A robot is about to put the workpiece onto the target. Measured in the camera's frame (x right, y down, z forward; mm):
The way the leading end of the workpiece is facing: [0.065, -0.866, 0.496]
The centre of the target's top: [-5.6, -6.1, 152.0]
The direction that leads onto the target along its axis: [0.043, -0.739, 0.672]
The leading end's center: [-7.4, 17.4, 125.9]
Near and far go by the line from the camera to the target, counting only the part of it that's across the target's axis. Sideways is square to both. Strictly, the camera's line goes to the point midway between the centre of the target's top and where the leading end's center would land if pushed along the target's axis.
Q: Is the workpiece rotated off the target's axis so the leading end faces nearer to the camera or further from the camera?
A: nearer
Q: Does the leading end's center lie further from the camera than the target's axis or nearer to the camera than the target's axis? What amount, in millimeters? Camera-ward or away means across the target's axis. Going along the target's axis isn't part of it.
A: nearer, 3.5 mm
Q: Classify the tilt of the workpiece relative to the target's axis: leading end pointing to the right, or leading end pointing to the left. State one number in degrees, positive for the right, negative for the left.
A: 0
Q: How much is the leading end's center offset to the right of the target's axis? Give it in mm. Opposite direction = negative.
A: -0.6
